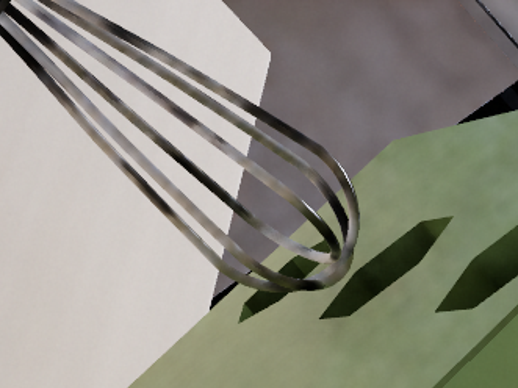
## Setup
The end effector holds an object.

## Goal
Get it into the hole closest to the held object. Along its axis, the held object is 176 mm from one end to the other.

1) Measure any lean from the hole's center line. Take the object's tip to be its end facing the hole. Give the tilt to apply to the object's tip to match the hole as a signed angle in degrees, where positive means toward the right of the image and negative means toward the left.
-11°
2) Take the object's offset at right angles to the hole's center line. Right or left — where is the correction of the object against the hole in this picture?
Right
